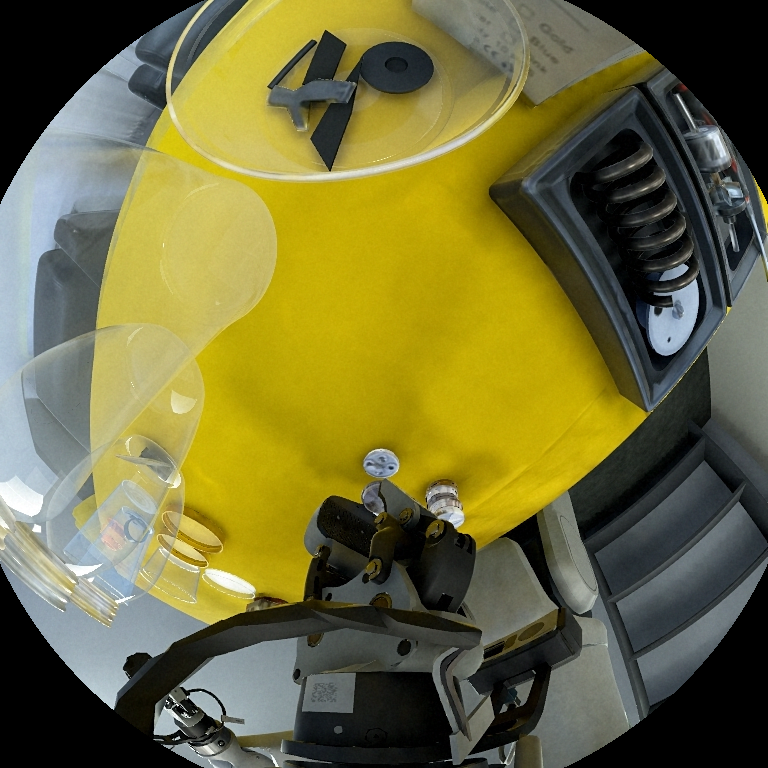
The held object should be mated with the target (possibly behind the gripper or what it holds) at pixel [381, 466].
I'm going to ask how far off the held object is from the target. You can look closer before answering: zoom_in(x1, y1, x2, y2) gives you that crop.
zoom_in(330, 420, 430, 520)
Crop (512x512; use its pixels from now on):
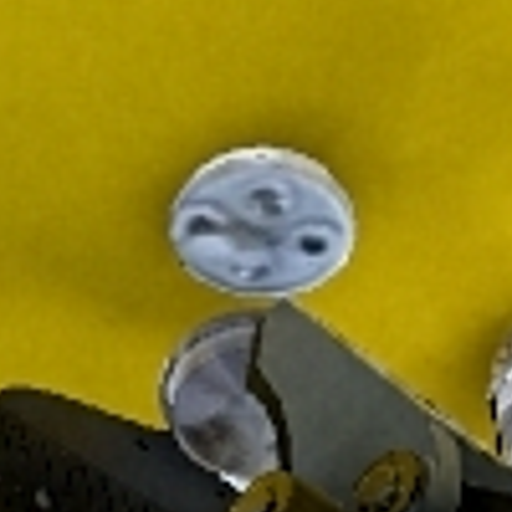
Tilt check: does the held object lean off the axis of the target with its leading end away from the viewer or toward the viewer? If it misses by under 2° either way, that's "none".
Away
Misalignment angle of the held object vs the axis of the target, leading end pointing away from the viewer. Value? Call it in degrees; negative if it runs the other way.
10.3
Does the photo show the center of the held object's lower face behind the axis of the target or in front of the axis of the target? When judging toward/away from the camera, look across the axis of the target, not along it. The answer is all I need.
Behind
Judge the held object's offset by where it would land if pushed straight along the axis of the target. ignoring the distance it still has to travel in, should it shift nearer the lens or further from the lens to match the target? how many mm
nearer the lens, 2 mm
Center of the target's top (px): (262, 237)
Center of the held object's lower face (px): (261, 384)
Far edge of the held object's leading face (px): (261, 457)
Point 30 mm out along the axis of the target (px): (261, 401)
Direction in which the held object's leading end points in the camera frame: [-0.02, -0.31, 0.95]
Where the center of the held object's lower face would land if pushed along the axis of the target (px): (262, 245)
